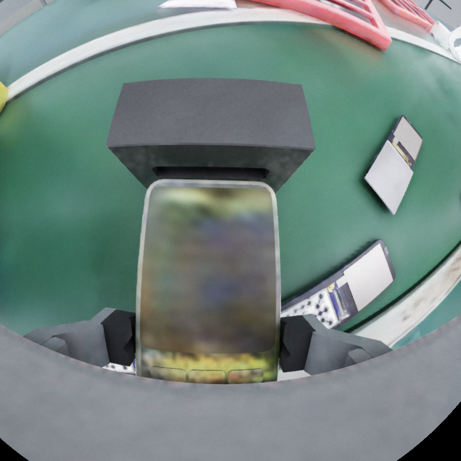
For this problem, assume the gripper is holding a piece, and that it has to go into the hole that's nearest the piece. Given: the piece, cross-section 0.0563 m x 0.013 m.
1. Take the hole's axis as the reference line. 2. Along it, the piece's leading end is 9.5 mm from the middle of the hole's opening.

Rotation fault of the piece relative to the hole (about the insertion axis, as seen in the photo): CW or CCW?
CW
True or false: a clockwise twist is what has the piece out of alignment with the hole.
True
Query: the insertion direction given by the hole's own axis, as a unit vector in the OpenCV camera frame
[0.02, -0.97, 0.26]
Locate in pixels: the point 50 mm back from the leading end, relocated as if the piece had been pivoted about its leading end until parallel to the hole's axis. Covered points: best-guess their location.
(208, 298)
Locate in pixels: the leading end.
(211, 183)
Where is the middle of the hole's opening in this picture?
(210, 172)
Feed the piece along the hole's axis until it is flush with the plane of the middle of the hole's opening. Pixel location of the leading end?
(211, 163)
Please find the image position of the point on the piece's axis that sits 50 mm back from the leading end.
(208, 300)
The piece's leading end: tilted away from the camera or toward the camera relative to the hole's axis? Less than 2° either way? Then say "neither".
away
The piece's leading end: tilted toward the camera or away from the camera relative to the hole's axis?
away
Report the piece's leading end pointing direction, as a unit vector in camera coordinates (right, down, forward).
[0.02, -0.93, 0.36]
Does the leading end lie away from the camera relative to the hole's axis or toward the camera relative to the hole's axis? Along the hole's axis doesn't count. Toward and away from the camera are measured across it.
toward
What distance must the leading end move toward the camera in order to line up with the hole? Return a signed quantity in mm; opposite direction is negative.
-11.4
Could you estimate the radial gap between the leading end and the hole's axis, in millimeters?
11.4 mm
